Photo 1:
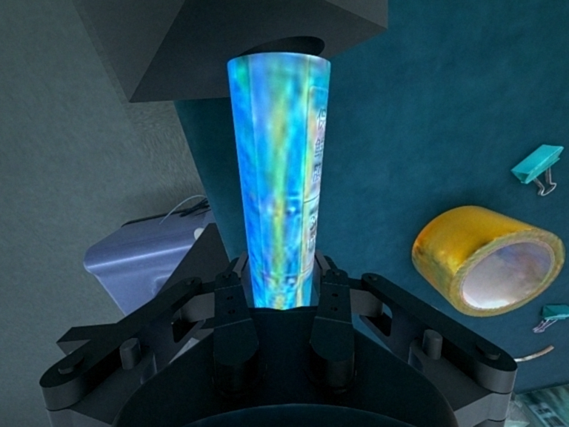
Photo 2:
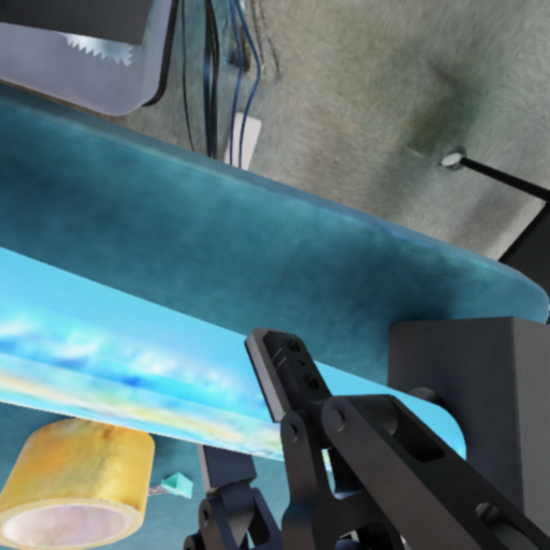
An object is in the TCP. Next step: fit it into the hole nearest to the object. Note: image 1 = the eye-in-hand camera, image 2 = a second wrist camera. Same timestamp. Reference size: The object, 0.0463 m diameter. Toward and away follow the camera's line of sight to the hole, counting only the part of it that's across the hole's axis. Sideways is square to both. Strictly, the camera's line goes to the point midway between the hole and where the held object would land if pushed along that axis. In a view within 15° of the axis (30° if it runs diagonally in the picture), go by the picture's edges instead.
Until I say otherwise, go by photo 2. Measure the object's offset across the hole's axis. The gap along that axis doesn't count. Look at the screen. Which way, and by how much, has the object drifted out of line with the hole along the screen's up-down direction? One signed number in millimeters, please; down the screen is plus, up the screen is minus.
+8.2 mm
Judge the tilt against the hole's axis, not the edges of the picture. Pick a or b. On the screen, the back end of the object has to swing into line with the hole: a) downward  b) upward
a
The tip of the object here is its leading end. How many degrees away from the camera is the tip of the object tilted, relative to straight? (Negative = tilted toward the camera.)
8°
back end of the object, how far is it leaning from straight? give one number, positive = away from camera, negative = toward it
-8°
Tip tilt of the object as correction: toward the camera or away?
As correction, the tip should be tilted 8° toward the camera.
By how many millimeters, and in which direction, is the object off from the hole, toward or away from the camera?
4.0 mm toward the camera
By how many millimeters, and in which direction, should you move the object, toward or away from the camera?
4.0 mm away from the camera
